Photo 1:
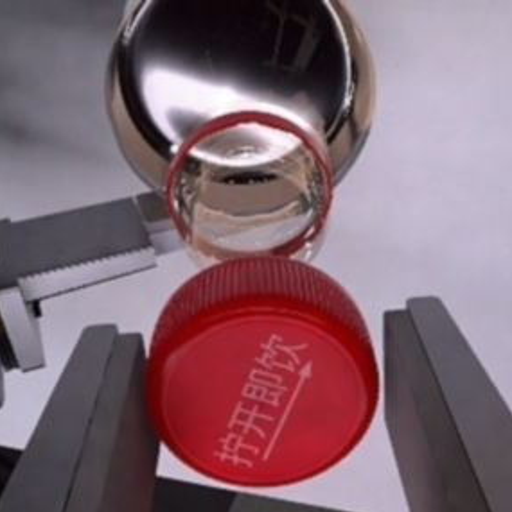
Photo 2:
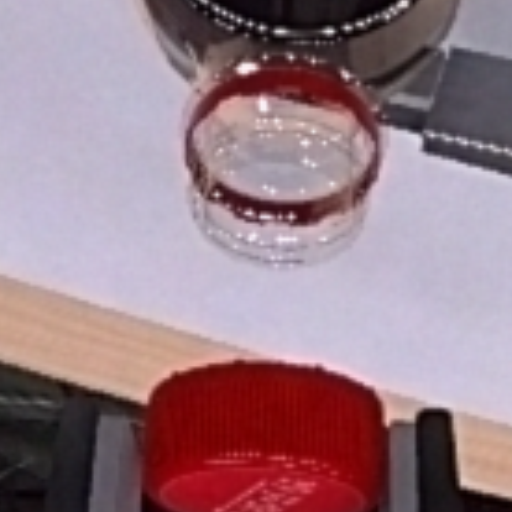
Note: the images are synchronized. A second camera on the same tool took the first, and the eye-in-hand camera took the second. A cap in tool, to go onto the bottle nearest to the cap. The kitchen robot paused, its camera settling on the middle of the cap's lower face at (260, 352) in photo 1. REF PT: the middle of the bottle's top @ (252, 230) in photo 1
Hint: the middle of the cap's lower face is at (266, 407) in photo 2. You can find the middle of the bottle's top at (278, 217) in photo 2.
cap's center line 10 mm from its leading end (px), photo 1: (262, 392)
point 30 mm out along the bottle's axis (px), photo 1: (261, 338)
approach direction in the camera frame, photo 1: [-0.07, -0.60, 0.79]
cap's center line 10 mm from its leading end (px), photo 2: (263, 482)
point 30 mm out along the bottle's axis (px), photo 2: (265, 393)
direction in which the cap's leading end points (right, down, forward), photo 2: [0.02, -0.83, 0.56]
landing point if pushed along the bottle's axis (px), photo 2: (279, 214)
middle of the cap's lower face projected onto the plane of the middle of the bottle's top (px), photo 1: (251, 232)
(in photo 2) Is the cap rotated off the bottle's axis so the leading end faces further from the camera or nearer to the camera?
nearer
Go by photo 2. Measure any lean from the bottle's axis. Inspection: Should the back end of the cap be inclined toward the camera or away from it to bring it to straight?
The back end should be inclined 8° toward the camera.
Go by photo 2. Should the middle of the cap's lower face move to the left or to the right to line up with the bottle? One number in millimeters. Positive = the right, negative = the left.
-0.2
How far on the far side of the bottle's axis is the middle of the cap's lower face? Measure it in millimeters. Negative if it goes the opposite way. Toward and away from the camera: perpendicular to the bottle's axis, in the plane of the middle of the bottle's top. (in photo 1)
+0.5
